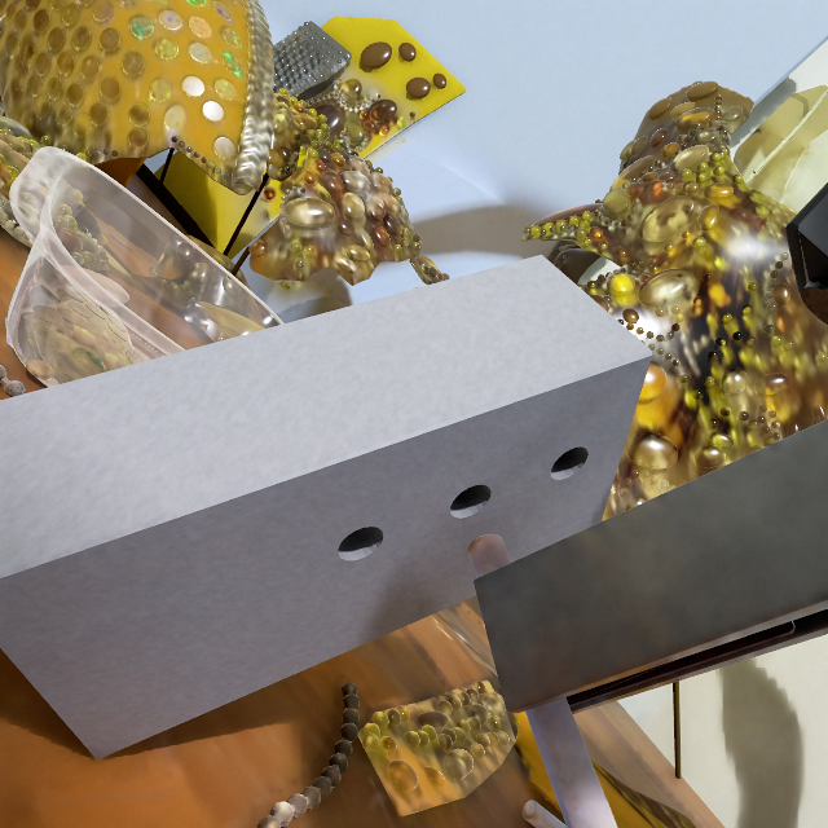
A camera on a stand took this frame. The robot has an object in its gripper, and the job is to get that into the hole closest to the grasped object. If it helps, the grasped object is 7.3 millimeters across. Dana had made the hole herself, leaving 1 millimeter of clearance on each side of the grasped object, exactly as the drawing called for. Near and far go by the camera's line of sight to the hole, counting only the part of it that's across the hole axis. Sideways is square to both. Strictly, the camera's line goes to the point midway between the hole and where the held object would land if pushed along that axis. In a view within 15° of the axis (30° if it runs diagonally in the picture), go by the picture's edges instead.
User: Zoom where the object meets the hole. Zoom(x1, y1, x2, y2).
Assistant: zoom(390, 460, 520, 590)
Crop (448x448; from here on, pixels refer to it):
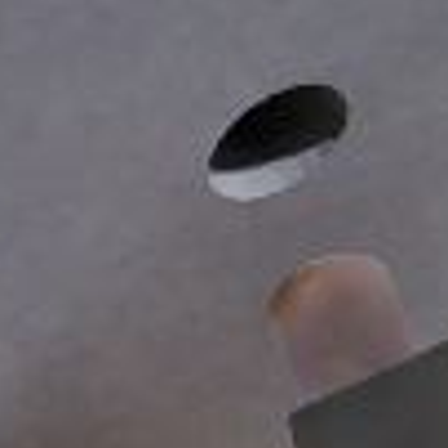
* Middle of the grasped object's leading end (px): [324, 284]
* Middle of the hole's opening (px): [278, 142]
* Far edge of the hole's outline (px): [301, 178]
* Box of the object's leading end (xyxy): [264, 249, 384, 318]
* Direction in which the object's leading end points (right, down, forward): [-0.27, -0.75, 0.60]
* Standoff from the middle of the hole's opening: 6.8 mm
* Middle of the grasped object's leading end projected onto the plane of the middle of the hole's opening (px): [267, 196]
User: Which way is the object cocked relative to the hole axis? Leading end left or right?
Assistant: Right
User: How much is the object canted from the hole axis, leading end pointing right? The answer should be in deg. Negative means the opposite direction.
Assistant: 12
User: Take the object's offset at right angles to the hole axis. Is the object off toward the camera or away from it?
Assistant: away
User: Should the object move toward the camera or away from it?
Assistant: toward
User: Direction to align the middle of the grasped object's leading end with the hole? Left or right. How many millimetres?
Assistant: 2.3 mm right
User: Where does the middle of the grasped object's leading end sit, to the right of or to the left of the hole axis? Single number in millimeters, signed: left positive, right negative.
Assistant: 2.3
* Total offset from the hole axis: 4.8 mm
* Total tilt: 12 deg
